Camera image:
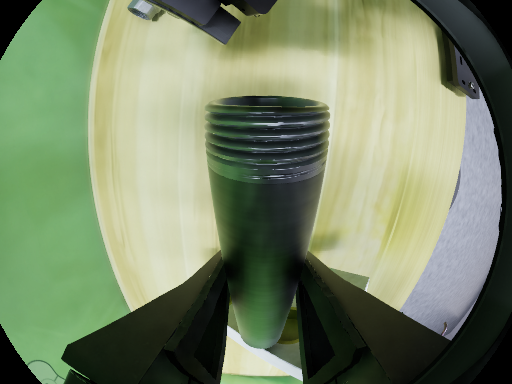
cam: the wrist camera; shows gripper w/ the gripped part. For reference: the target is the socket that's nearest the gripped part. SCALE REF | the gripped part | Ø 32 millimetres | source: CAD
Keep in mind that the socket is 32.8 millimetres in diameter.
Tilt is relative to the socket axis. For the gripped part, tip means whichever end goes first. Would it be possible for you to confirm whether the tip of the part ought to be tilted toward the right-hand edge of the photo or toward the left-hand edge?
It ought to be tilted toward the right-hand edge.
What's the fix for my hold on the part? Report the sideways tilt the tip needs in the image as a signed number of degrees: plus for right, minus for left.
6.9°
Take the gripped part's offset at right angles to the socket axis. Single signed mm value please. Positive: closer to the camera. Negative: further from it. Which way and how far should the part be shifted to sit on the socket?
-5.3
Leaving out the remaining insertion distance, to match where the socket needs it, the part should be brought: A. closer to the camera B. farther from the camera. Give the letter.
B
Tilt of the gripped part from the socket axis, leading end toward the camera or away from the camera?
Away
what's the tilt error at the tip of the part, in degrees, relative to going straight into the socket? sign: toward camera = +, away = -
-15.6°
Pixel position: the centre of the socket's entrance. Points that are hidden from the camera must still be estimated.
(288, 324)
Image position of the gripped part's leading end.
(260, 330)
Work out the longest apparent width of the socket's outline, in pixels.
41 px
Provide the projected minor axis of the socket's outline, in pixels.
31 px
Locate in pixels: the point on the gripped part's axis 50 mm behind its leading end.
(261, 303)
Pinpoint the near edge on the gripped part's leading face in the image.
(262, 349)
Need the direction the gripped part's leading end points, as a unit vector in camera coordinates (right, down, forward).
[0.00, 0.85, 0.53]
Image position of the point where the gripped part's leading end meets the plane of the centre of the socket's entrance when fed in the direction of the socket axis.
(261, 334)
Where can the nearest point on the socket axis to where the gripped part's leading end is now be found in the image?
(288, 320)
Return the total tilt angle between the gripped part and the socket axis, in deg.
17.0 degrees
